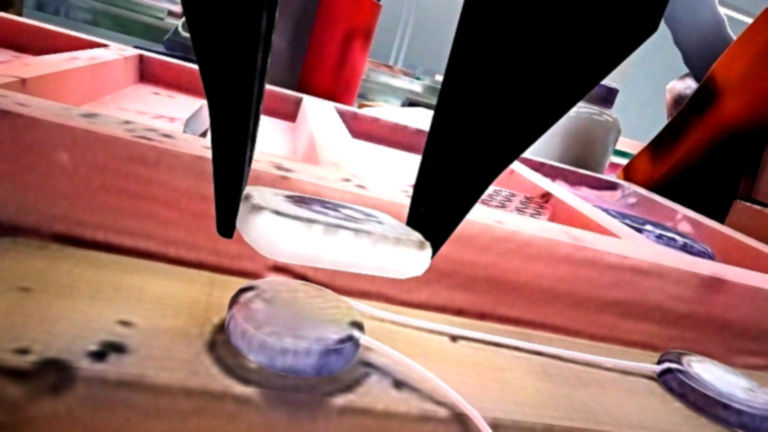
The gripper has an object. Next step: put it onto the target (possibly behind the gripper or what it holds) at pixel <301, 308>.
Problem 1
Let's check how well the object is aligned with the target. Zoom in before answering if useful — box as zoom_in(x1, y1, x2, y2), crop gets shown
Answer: zoom_in(150, 120, 440, 410)
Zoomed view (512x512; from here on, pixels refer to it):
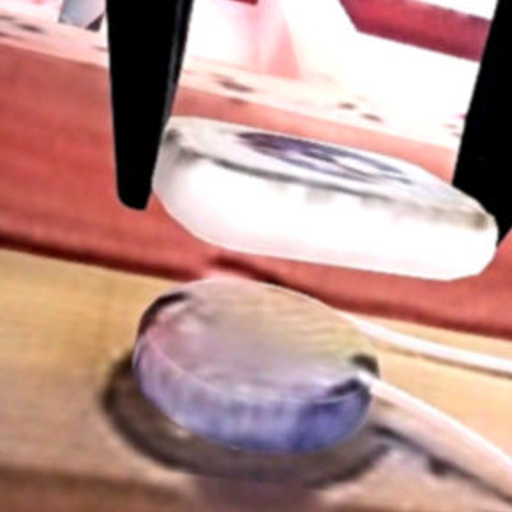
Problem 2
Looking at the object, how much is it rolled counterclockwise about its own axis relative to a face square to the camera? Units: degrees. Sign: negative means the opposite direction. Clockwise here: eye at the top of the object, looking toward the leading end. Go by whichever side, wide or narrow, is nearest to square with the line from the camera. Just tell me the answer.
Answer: 21
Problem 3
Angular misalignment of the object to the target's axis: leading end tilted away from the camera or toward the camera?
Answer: Toward
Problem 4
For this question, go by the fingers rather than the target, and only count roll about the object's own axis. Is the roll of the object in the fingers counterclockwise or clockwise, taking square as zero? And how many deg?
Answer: 14° counterclockwise
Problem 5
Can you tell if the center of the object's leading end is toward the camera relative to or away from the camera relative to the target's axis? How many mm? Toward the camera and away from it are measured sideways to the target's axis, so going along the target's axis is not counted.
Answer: 0.0 mm
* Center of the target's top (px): (268, 332)
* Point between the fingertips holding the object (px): (306, 224)
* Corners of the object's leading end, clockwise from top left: (135, 174), (394, 218), (497, 293), (181, 249)
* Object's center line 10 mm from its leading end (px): (325, 162)
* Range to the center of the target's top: 14.4 cm
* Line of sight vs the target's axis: 63°
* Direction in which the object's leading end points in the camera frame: [-0.26, 0.96, 0.14]
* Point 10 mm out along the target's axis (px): (284, 270)
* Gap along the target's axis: 16.8 mm
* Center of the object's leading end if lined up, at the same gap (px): (296, 227)
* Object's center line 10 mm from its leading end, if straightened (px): (326, 165)
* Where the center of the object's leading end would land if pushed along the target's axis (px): (279, 335)
